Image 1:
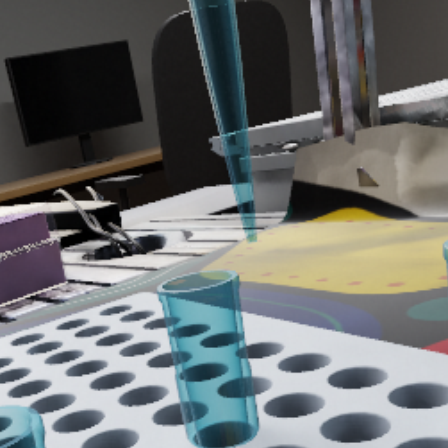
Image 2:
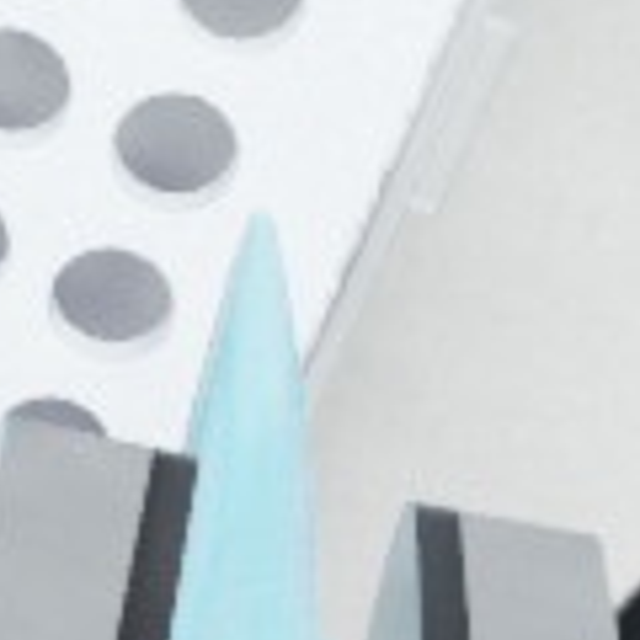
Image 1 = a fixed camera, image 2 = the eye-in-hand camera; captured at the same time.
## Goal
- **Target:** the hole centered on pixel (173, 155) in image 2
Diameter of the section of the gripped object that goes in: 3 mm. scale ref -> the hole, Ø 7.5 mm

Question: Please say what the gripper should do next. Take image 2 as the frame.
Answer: Shift the gripped object 5.2 mm to the left and 2.2 mm further from the camera. Then guide it straight in.
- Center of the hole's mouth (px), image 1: (259, 349)
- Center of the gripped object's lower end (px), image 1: (252, 241)
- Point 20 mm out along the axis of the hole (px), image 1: (239, 223)
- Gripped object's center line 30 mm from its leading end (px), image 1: (218, 38)
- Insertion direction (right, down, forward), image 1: [0.21, 0.93, 0.29]
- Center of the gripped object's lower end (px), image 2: (261, 222)
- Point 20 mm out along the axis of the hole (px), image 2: (158, 279)
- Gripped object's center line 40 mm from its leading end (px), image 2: (239, 547)
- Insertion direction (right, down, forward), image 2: [0.00, -0.35, 0.94]
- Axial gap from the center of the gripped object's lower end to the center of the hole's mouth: 16.0 mm
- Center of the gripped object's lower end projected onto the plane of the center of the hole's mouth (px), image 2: (265, 127)
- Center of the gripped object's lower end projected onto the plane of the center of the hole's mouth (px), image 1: (267, 337)

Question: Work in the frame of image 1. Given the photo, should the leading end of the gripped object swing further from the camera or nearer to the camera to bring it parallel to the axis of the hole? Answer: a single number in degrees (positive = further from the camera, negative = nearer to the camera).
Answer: 0

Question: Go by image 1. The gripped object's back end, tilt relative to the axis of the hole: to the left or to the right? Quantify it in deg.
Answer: 0°
